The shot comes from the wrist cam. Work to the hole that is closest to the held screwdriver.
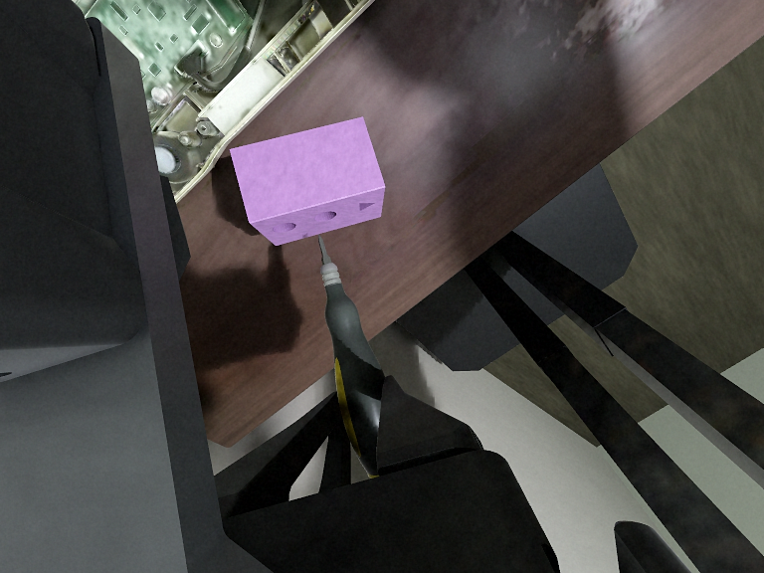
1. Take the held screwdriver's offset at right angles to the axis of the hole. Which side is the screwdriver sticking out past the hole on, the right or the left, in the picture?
left

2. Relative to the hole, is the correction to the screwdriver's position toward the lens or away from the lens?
Toward the lens

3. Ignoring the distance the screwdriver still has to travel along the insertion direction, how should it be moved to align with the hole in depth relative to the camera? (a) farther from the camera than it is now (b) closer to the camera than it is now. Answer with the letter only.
b
